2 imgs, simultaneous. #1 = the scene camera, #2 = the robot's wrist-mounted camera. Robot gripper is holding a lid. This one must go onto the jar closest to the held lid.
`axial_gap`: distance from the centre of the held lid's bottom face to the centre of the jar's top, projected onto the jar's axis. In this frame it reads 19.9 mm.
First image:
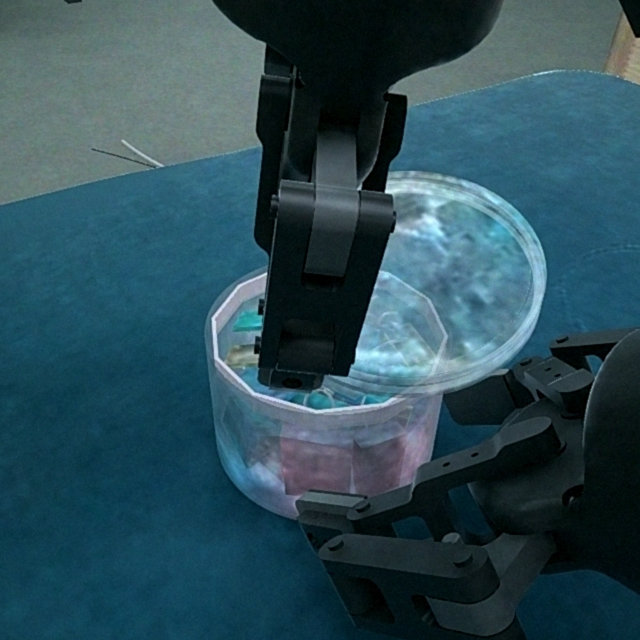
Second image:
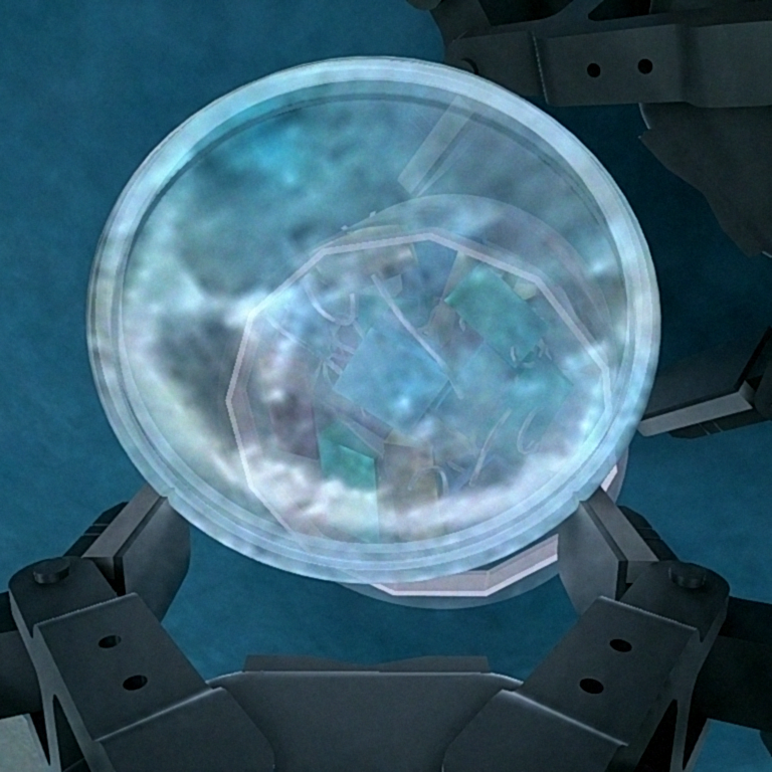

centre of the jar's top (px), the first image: (328, 327)
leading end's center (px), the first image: (403, 283)
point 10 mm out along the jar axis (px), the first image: (329, 307)
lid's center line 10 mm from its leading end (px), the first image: (403, 266)
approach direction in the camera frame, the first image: [-0.02, 0.78, 0.63]
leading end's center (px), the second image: (374, 344)
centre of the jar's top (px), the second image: (410, 433)
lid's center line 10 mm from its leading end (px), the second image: (373, 367)
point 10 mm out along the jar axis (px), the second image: (400, 452)
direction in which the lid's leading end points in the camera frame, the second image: [0.01, -0.47, 0.88]
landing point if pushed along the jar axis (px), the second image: (398, 317)
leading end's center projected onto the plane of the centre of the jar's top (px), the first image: (398, 324)
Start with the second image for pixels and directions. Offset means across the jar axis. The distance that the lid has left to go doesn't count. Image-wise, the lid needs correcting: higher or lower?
Lower
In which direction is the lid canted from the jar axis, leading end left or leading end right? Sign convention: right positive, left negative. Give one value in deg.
-14
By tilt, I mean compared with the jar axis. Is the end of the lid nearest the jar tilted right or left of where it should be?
left
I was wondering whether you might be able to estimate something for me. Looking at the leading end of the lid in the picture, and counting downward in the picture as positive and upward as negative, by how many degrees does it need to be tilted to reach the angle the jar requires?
+6°
